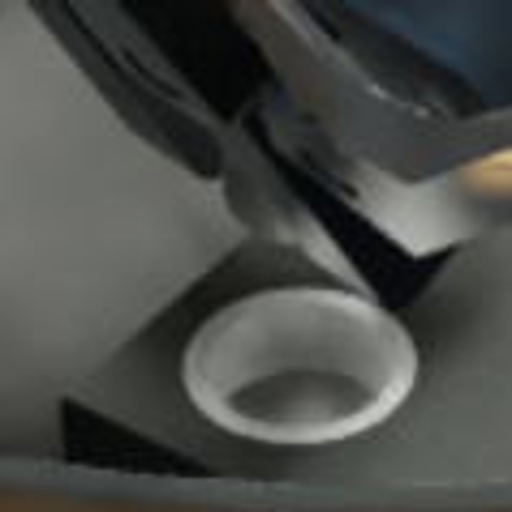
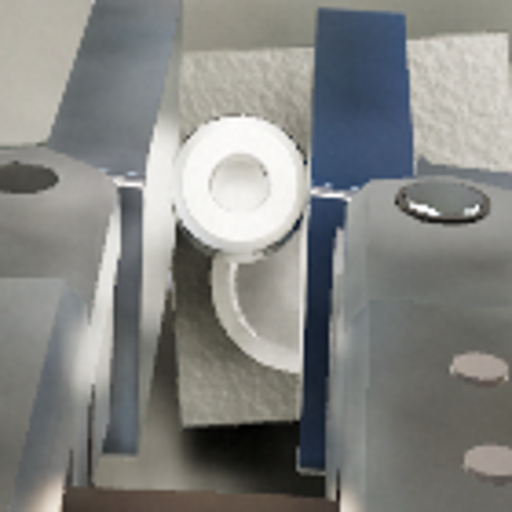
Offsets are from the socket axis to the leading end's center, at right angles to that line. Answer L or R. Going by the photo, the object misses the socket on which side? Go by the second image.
L
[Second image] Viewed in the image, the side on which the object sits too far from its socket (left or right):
Left
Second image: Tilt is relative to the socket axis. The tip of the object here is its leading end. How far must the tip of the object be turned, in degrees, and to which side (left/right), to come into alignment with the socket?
4 degrees, right
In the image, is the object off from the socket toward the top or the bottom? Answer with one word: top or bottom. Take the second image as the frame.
top
